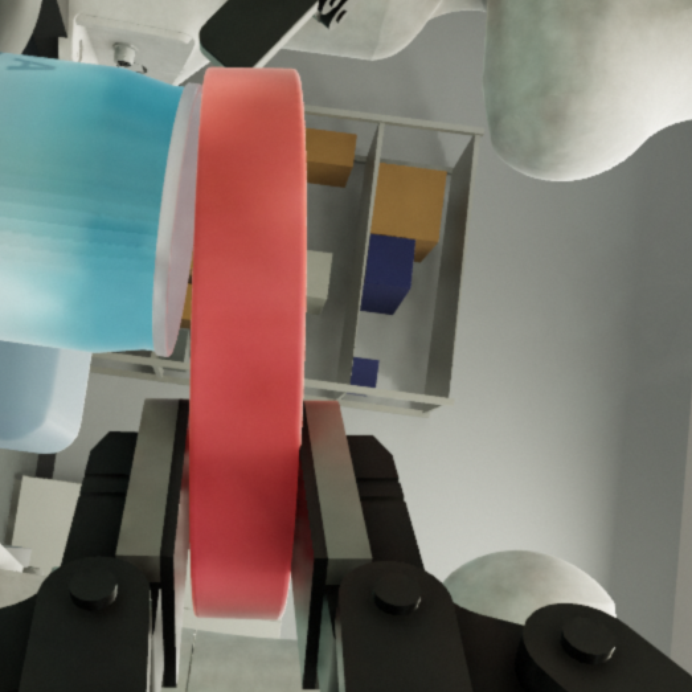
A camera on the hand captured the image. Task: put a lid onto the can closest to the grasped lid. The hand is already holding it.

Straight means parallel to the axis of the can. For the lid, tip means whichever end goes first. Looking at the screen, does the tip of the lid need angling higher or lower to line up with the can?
Higher

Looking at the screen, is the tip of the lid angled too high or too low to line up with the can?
Too low

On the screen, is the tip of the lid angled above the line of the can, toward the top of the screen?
No

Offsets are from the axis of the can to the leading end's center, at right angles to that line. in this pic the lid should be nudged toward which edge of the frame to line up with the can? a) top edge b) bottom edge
a

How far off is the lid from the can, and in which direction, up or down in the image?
22.0 mm down

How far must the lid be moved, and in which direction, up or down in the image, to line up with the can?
22.0 mm up
